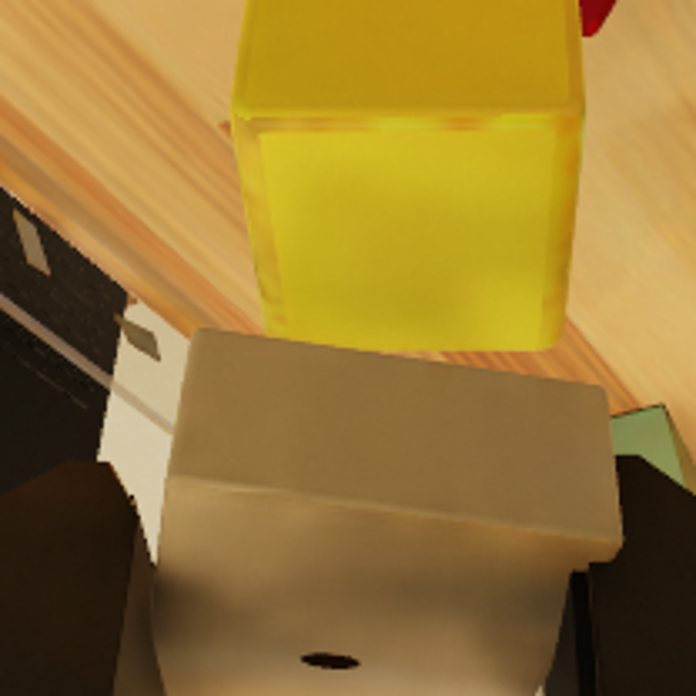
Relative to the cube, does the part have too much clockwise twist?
Yes.
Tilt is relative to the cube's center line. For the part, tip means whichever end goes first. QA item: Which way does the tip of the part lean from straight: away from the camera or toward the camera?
The tip leans 3° away from the camera.
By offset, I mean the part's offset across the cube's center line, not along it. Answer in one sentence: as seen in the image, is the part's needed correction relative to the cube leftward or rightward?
Its needed correction is rightward.
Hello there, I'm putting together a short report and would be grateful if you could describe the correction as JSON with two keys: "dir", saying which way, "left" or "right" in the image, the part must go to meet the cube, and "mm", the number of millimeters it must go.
{"dir": "right", "mm": 2.7}
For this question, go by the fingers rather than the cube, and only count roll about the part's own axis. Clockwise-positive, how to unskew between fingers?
-11°
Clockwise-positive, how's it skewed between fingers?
+11°
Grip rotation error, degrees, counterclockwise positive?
-11°
